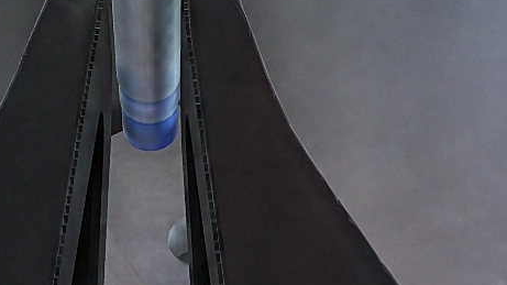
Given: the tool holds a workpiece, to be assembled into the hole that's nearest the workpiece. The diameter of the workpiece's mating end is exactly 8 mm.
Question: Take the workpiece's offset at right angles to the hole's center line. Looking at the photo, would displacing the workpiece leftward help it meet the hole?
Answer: No
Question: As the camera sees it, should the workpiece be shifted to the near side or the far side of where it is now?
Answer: the near side
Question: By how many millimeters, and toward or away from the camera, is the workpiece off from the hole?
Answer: 4.0 mm away from the camera.
